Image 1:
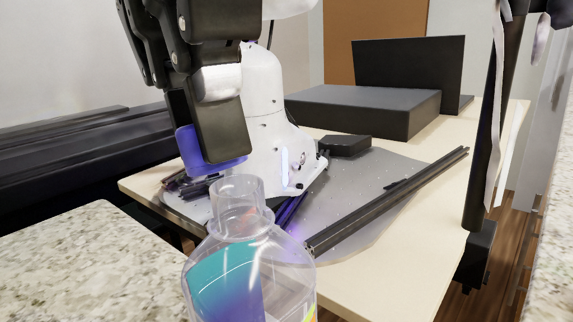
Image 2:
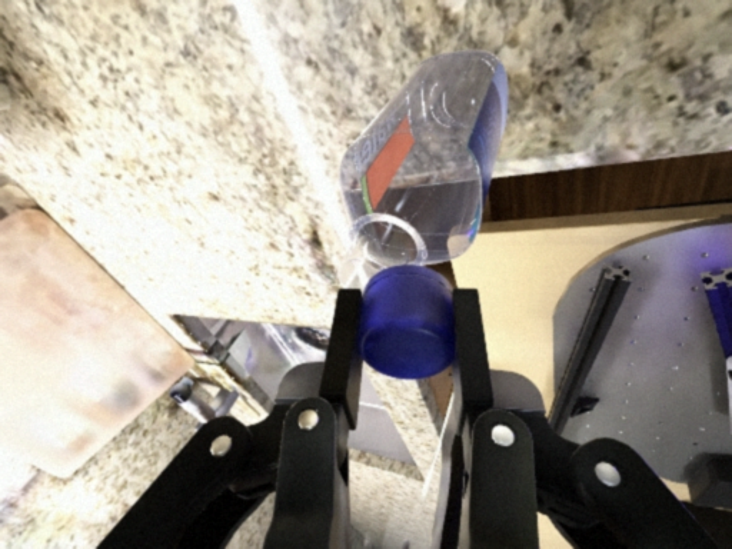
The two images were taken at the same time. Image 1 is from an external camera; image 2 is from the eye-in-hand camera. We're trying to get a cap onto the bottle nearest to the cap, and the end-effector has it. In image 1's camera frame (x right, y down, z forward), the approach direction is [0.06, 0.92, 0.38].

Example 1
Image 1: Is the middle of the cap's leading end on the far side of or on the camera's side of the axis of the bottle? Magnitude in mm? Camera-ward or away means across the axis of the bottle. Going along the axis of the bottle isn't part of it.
14.5 mm to the far side

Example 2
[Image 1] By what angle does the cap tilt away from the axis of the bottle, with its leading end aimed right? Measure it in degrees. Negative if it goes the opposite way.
8

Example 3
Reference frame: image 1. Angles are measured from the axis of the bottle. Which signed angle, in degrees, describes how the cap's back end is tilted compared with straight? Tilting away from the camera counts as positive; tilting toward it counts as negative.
+13°
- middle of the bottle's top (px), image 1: (236, 185)
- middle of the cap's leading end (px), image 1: (218, 166)
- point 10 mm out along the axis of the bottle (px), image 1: (233, 165)
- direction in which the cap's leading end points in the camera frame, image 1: [0.25, 0.95, 0.20]
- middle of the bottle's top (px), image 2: (369, 281)
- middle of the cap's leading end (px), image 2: (408, 298)
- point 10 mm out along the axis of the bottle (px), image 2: (359, 302)
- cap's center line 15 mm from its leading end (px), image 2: (407, 333)
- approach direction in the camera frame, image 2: [0.35, -0.68, 0.64]
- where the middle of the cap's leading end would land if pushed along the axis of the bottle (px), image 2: (412, 288)
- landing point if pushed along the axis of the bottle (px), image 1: (220, 175)

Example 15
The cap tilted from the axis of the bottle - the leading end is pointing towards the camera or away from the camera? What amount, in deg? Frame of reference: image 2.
8° away

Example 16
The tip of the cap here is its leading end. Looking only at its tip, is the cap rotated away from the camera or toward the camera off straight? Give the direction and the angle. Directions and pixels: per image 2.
Away from the camera, 8°
